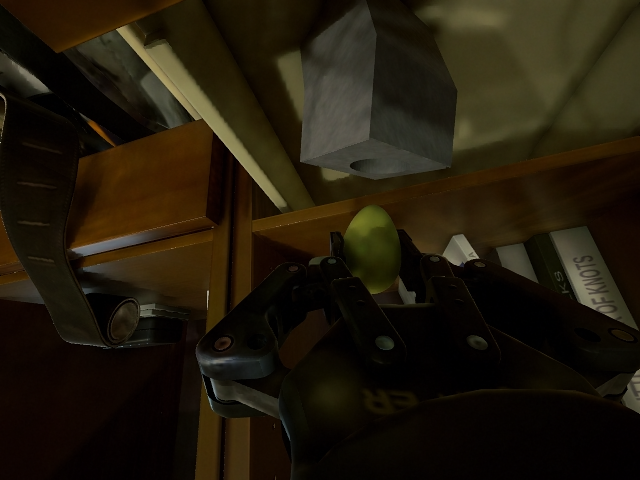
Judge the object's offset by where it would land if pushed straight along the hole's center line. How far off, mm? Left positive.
2.1 mm
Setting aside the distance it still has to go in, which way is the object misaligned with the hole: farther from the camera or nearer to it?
Nearer
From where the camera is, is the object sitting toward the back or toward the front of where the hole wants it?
front
